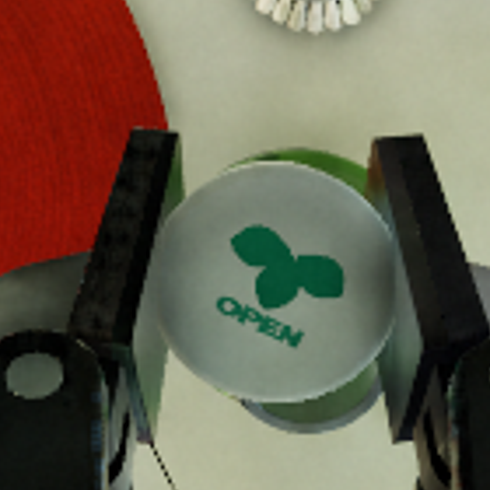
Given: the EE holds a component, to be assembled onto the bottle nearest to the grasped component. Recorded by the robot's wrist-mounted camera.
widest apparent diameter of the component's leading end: 214 px
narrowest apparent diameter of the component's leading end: 202 px
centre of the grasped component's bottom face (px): (273, 264)
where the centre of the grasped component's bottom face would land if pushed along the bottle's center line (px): (273, 257)
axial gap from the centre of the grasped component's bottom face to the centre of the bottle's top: 0.0068 m

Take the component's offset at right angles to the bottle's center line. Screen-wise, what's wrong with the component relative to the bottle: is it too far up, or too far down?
It's too far up on the screen.

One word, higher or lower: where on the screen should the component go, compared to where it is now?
lower
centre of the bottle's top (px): (309, 363)
